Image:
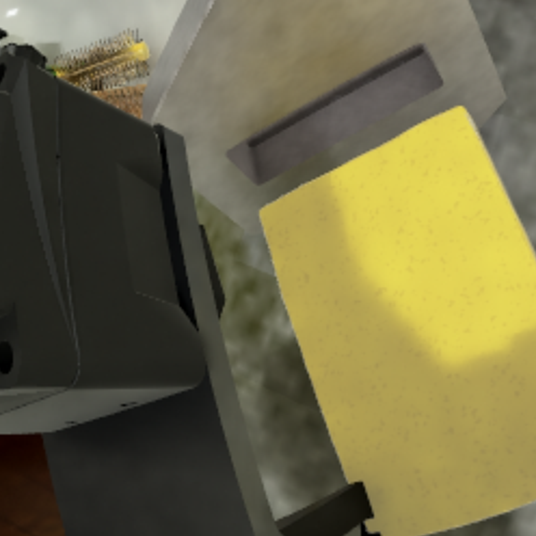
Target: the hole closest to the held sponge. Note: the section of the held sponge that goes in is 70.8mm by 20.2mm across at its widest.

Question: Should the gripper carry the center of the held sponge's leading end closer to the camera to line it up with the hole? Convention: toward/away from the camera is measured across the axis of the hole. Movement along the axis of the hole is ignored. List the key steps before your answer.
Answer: Leading end at (365, 165), hole at (334, 117)
Gap along the axis ≈ 17.3 mm
Pushed straight in, it lands at (351, 127)
Its miss has a component of 15.5 px farther from the camera
Scale that way ≈ 2.27 px/mm
Offset = 15.5 / 2.27 = 6.8 mm
Final answer: yes
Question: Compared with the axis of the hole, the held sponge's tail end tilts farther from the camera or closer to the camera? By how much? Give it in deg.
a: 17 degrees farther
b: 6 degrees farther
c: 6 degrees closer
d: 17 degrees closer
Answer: a
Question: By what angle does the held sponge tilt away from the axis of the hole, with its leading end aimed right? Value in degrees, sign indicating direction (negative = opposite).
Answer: -1
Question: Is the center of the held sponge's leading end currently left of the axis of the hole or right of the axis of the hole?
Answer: right
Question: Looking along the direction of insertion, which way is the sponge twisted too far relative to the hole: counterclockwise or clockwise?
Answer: counterclockwise
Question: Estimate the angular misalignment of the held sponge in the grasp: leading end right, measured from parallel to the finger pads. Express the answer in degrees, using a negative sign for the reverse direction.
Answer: -3
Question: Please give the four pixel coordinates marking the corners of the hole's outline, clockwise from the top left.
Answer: (222, 153), (423, 39), (446, 84), (258, 187)
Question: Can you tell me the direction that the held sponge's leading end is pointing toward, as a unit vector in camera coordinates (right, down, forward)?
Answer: [-0.35, -0.88, 0.33]
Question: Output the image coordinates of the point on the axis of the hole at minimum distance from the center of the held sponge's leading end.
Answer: (346, 155)
